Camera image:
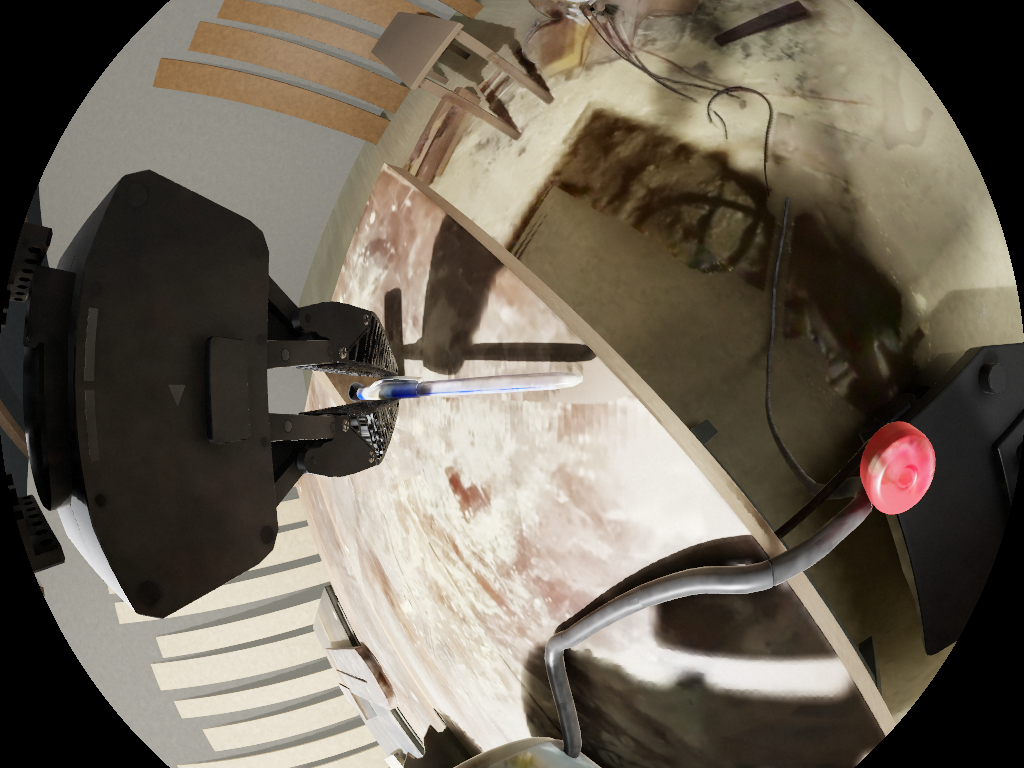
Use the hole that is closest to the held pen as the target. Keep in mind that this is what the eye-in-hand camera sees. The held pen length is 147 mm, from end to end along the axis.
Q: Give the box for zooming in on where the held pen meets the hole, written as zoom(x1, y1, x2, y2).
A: zoom(330, 340, 430, 440)
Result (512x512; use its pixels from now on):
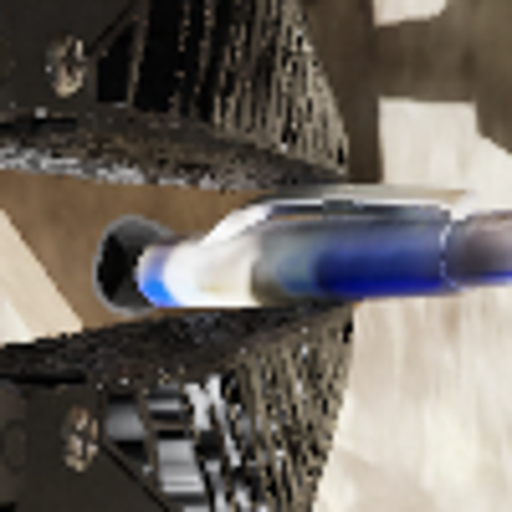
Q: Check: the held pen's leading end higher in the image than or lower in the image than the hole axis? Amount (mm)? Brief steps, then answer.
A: Leading end at [159, 270], hole at [138, 267]
Gap along the axis ≈ 1.5 mm
Pushed straight in, it lands at [155, 270]
Its miss has a component of 2.8 px toward the bottom of the picture
Scale that way ≈ 8.06 px/mm
Offset = 2.8 / 8.06 = 0.3 mm
=> 0.3 mm lower
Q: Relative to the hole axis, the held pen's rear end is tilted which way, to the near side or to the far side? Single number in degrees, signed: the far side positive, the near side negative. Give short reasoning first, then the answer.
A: If it were straight, the held pen would be seen about 23° from end-on
It's seen about 32° from end-on
Its rear end leans 32 - 23 = 9° to the far side, so its leading end points to the near side
=> 9
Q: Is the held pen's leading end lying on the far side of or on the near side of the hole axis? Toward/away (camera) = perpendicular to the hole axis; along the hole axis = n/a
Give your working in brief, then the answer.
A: Leading end at [159, 270], hole at [138, 267]
Gap along the axis ≈ 1.5 mm
Pushed straight in, it lands at [155, 270]
Its miss has a component of 16.8 px to the far side
Scale that way ≈ 7.22 px/mm
Offset = 16.8 / 7.22 = 2.3 mm
=> Far side
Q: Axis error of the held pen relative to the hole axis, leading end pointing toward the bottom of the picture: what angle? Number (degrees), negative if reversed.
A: 1
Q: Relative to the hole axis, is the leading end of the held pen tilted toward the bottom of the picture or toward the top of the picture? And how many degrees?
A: 1° down
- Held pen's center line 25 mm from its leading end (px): [273, 263]
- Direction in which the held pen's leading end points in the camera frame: [-0.83, 0.05, 0.56]
